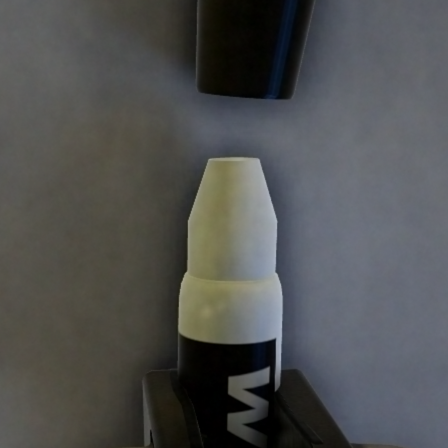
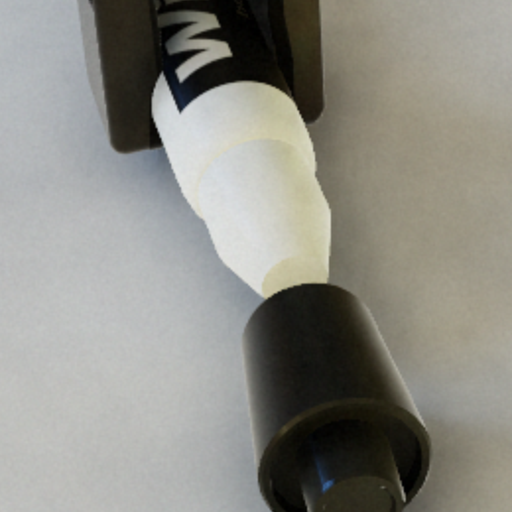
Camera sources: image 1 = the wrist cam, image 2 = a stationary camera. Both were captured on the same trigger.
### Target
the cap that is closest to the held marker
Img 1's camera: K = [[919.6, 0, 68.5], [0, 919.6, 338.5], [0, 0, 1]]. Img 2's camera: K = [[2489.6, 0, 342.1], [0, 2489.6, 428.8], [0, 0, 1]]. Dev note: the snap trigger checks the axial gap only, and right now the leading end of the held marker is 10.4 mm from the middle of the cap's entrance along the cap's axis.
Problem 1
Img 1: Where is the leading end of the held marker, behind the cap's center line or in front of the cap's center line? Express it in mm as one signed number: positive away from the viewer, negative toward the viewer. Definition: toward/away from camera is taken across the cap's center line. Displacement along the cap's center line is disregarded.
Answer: -0.1
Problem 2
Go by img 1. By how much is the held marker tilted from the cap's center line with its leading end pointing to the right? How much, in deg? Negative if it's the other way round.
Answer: -5
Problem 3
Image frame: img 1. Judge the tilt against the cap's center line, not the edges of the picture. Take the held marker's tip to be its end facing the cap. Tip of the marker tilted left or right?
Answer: Left
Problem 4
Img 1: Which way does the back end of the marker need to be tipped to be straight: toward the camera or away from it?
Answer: The back end needs to be tipped away from the camera.
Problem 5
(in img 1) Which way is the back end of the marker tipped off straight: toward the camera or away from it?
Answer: The back end is tipped toward the camera.
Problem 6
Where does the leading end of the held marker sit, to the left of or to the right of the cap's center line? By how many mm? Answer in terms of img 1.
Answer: Left, 0.4 mm
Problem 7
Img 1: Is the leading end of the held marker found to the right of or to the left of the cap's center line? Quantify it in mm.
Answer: Left, 0.4 mm
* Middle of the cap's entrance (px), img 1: (244, 92)
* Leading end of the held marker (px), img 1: (233, 159)
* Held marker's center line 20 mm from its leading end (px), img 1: (230, 280)
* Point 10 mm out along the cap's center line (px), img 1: (236, 156)
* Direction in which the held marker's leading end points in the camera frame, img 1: [-0.02, -0.97, -0.26]
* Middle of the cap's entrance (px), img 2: (307, 337)
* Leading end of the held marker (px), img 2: (294, 282)
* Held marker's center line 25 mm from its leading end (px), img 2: (242, 155)
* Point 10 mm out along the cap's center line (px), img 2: (292, 285)
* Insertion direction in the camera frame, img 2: [0.19, 0.63, -0.75]
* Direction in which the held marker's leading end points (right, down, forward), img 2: [0.27, 0.67, -0.69]
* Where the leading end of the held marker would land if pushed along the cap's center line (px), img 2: (310, 336)
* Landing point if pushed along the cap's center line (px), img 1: (241, 92)
